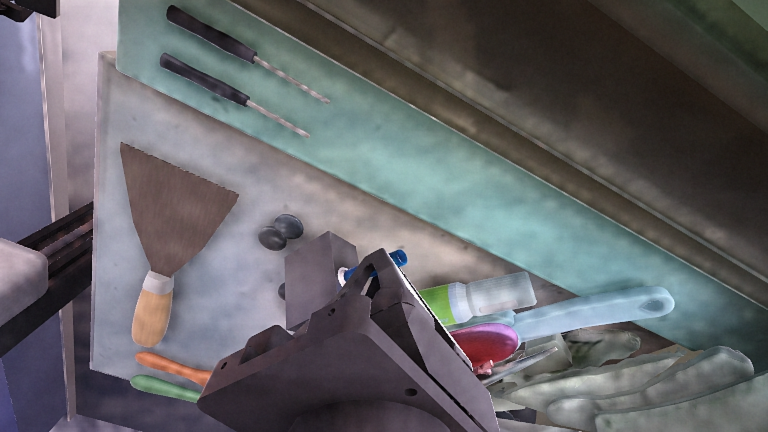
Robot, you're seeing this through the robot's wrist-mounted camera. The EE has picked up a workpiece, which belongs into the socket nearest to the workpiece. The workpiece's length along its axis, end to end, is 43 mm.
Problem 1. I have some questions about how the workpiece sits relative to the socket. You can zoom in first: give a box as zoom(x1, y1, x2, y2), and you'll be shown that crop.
zoom(300, 210, 400, 310)
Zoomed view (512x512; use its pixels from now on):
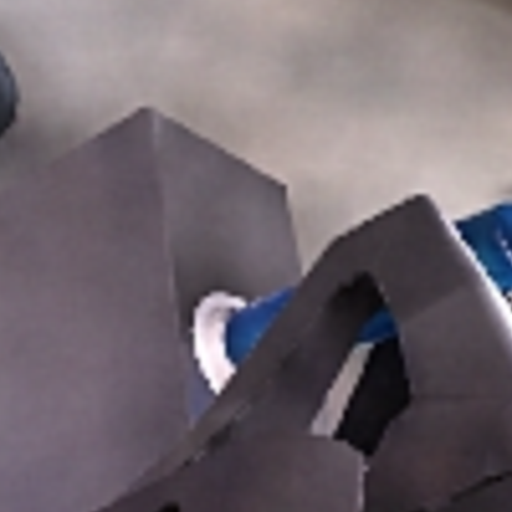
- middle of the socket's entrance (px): [243, 359]
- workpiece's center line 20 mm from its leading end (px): [370, 299]
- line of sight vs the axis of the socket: 60 deg
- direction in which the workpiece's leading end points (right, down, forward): [-0.80, 0.38, 0.46]
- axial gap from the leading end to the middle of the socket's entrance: 2.0 mm
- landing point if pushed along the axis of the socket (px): [234, 354]
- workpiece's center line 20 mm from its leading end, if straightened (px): [374, 280]

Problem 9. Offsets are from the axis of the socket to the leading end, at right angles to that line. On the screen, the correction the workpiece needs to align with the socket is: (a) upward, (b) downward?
(b) downward

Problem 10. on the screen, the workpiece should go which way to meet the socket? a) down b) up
a

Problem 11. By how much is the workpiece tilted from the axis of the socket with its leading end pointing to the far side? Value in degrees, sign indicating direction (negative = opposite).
8

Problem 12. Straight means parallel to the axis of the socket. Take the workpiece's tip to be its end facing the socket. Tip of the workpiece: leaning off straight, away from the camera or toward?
Away

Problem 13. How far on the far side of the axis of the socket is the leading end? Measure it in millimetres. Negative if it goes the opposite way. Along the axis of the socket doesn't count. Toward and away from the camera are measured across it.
-1.4
